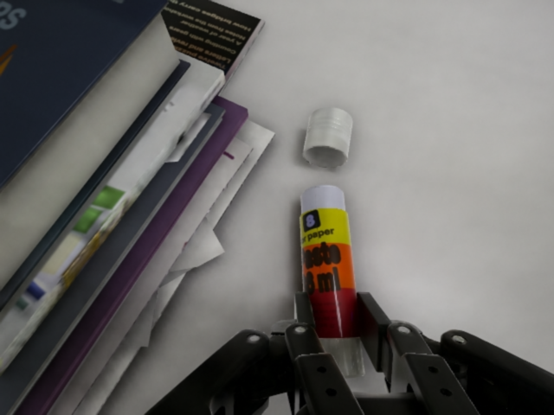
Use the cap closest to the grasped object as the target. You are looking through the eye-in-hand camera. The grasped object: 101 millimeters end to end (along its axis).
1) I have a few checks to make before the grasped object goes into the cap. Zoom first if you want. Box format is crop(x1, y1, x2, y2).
crop(180, 80, 480, 380)
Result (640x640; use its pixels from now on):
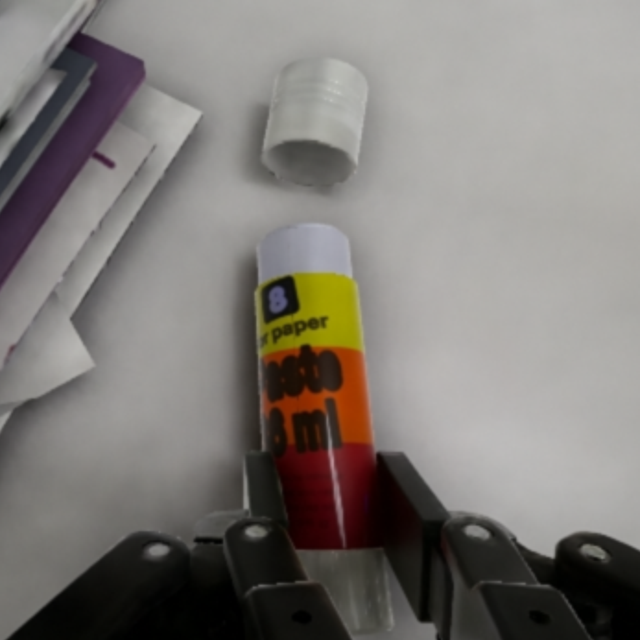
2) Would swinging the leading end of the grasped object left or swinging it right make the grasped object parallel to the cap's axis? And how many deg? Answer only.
Right, 12°
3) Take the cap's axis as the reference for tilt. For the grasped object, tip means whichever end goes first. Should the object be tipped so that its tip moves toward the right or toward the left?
Its tip should move toward the right.
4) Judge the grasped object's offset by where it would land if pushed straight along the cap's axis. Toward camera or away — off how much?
2.4 mm away from the camera.
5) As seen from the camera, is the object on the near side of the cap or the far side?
far
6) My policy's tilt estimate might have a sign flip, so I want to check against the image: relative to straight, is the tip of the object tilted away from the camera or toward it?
The tip is tilted away from the camera.
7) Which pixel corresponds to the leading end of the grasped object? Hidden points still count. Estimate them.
(301, 239)
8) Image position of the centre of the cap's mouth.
(308, 164)
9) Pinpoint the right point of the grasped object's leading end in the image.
(343, 237)
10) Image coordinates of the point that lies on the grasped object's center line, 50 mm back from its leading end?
(315, 409)
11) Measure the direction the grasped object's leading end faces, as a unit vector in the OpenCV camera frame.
[-0.02, -0.93, 0.36]
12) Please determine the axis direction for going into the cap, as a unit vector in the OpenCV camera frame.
[0.20, -0.93, 0.31]
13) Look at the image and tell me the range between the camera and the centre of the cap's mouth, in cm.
19.8 cm
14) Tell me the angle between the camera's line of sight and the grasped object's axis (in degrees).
67°
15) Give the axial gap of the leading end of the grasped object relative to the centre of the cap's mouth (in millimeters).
23.6 mm
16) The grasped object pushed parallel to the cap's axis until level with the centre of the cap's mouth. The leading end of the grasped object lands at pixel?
(313, 169)
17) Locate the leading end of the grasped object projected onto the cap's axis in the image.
(296, 235)
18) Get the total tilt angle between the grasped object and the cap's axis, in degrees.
13°
